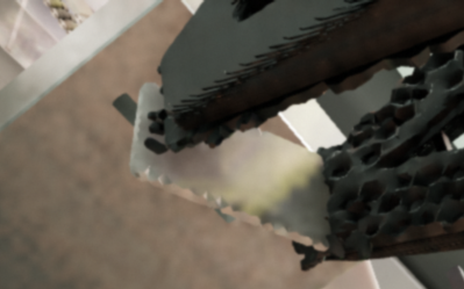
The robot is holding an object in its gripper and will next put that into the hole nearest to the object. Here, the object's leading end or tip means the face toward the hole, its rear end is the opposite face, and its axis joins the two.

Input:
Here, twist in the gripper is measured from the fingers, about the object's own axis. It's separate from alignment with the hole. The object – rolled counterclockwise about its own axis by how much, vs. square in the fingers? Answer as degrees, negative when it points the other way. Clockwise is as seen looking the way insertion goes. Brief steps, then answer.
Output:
Across its leading end, its midline runs from [142, 80] to [323, 159]
Square in the fingers, that would run from [170, 51] to [295, 182]
So it's rolled about 25° counterclockwise
Answer: 25

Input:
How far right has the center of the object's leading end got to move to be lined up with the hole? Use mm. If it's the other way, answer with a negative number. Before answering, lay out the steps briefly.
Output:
Leading end at [237, 121], hole at [179, 161]
Gap along the axis ≈ 32.1 mm
Pushed straight in, it lands at [237, 49]
Its miss has a component of 50.7 px right
Scale that way ≈ 5.65 px/mm
Offset = 50.7 / 5.65 = 9.0 mm
Answer: -9.0

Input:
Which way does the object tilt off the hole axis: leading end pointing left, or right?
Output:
Left

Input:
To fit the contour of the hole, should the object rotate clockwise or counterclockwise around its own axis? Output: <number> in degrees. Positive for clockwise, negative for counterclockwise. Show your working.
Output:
Across its leading end, its midline runs from [142, 80] to [323, 159]
Matched to the hole, that would run from [166, 54] to [299, 180]
So it's rolled about 22° counterclockwise
Answer: 22

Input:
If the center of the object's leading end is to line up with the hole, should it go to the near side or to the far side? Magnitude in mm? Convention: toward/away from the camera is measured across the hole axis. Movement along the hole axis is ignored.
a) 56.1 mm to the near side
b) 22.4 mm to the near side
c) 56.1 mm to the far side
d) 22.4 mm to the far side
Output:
d

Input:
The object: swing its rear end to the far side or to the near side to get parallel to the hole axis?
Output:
Near side
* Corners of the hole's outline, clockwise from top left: [110, 102], [125, 91], [242, 214], [228, 224]
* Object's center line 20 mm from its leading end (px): [240, 217]
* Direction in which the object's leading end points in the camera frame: [-0.11, -0.74, 0.66]
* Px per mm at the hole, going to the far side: 4.9
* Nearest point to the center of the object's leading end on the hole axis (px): [169, 249]
